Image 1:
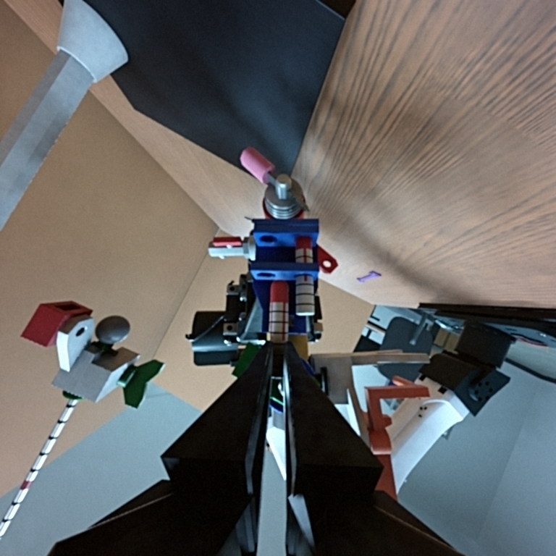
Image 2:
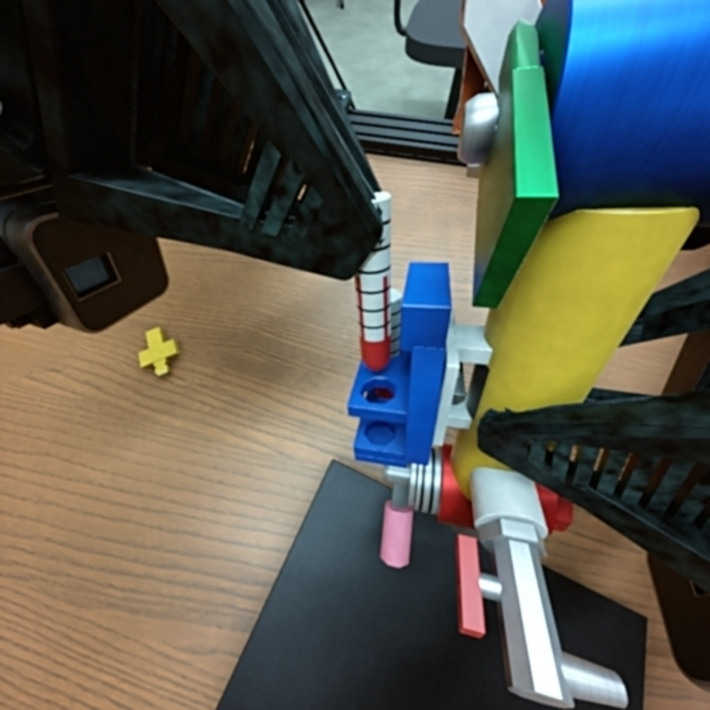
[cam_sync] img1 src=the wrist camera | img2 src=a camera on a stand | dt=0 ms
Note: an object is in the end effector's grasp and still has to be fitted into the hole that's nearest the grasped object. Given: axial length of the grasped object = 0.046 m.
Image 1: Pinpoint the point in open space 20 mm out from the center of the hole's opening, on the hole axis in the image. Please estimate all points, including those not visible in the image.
(265, 312)
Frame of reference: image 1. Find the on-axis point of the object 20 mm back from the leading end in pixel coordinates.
(278, 319)
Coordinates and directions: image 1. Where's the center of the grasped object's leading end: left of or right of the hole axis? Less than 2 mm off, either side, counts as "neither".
Right
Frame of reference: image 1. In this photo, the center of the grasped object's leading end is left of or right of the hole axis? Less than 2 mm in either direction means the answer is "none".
Right
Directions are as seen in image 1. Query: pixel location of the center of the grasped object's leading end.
(280, 280)
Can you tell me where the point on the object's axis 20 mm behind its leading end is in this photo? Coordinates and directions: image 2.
(373, 307)
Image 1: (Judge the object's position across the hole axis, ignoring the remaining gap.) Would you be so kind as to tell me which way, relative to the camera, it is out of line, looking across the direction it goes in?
Toward the camera
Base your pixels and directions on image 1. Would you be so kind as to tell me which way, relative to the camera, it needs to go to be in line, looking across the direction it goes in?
Away from the camera
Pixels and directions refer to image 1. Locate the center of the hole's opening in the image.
(266, 275)
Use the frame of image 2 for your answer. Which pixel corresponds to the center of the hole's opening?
(378, 389)
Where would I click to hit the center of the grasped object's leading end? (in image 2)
(376, 363)
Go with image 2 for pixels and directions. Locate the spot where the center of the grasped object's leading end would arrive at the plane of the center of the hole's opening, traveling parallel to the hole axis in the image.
(376, 372)
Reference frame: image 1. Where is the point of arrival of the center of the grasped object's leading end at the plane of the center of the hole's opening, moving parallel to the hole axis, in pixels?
(280, 274)
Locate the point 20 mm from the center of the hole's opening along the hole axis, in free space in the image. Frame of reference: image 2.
(377, 334)
